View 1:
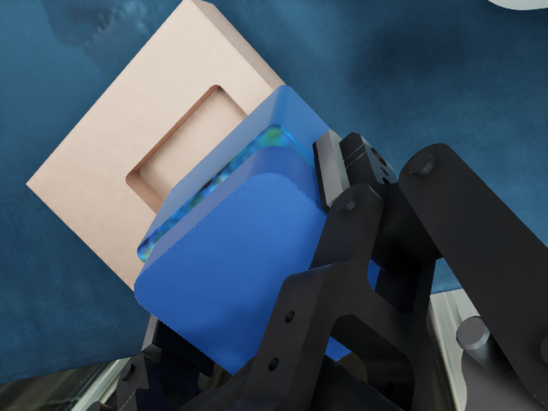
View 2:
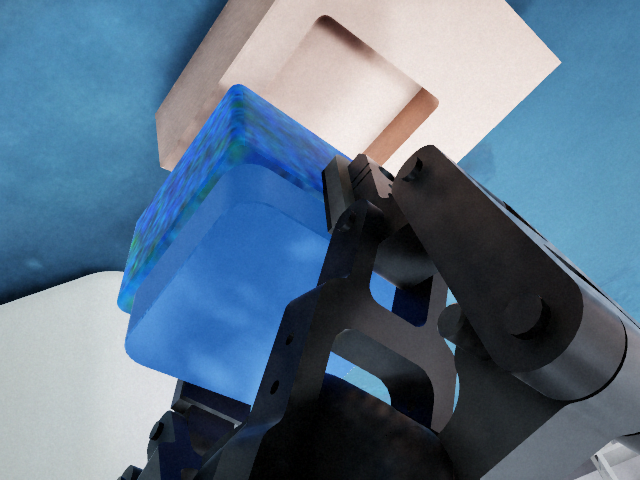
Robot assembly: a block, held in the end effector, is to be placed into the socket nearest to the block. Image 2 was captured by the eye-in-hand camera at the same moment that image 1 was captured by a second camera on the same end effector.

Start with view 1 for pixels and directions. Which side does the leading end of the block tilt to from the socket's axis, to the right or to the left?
left
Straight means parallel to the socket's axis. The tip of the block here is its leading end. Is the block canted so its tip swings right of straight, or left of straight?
Left
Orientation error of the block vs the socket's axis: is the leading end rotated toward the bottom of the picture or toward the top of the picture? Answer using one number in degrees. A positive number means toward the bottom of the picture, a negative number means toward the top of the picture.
-11
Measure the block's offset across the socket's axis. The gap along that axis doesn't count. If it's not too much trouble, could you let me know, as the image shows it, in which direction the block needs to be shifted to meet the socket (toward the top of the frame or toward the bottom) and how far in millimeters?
Toward the bottom of the frame, 4.0 mm
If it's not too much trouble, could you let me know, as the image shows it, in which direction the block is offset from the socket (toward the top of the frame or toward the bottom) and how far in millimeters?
Toward the top of the frame, 4.0 mm
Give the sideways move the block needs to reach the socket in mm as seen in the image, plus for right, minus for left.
-34.4 mm
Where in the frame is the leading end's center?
(282, 198)
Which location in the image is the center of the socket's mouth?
(217, 185)
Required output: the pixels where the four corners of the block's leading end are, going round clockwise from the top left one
(166, 193), (284, 80), (402, 203), (281, 292)
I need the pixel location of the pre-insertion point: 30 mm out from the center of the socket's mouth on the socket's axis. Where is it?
(196, 204)
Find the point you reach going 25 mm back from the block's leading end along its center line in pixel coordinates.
(278, 232)
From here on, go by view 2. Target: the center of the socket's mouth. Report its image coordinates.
(332, 127)
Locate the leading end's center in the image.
(261, 204)
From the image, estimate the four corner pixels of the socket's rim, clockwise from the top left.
(322, 10), (442, 102), (338, 211), (215, 154)
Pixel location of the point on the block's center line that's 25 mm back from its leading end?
(265, 246)
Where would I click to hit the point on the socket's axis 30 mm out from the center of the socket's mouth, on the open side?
(355, 175)
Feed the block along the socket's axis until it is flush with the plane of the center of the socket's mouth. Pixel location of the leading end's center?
(248, 156)
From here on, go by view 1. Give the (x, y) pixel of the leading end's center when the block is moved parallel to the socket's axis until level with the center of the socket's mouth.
(293, 180)
